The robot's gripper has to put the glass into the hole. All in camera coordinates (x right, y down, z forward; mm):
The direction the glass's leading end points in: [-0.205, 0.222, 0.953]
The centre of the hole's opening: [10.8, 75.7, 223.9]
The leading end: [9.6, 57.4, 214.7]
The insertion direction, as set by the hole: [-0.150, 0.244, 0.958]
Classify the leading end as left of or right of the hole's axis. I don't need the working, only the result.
left

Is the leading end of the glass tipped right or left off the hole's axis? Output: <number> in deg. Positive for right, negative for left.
-3

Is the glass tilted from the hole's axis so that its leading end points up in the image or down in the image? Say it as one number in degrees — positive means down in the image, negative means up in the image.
-1

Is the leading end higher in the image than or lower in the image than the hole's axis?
higher
